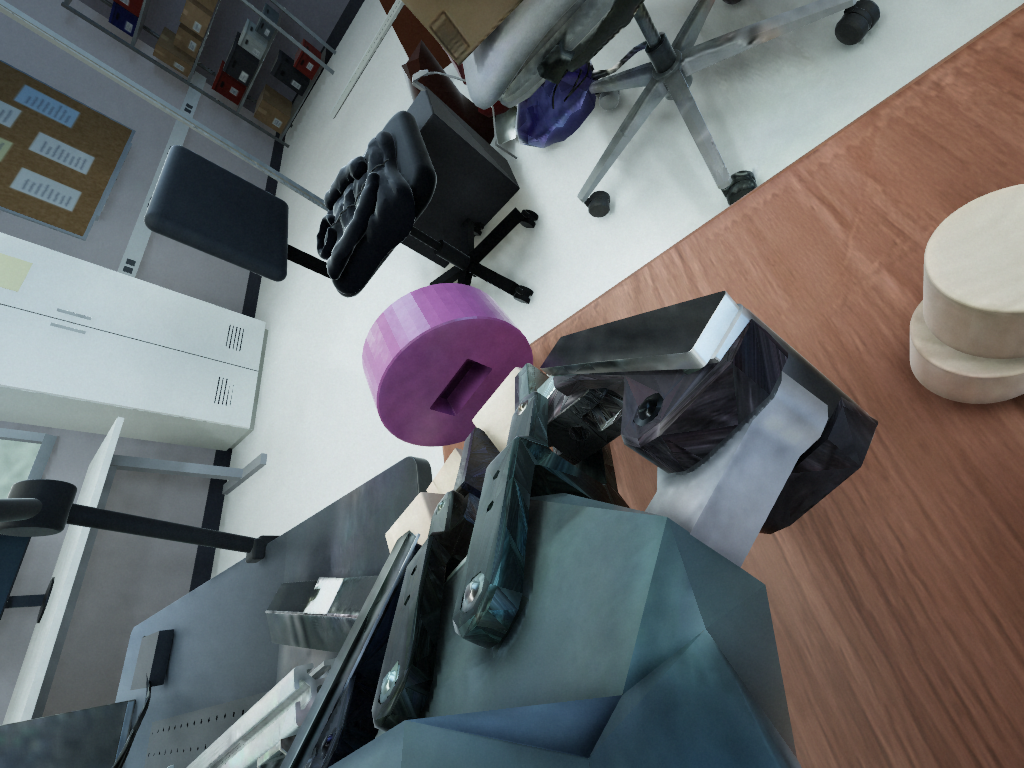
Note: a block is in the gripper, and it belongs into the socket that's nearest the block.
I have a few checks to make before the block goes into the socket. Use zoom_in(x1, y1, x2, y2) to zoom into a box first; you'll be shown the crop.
zoom_in(360, 220, 620, 480)
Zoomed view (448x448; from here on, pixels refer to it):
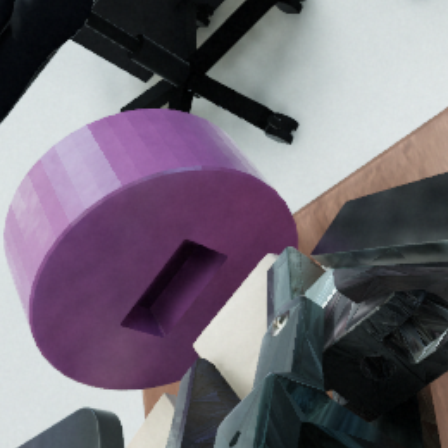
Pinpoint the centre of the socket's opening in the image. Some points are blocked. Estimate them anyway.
(174, 290)
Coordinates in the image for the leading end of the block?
(245, 301)
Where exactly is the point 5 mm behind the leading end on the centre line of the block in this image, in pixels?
(257, 316)
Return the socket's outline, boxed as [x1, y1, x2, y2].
[119, 238, 228, 338]
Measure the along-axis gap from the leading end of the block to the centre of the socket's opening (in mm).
27.7
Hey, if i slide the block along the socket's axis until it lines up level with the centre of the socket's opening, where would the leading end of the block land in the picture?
(200, 234)
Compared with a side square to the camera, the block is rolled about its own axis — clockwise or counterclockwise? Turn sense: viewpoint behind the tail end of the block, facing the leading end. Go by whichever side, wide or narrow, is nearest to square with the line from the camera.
Counterclockwise
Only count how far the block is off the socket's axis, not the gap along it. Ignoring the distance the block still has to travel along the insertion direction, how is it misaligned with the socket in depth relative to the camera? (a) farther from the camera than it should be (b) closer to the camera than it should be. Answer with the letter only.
b
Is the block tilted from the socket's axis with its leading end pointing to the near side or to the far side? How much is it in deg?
13° to the near side
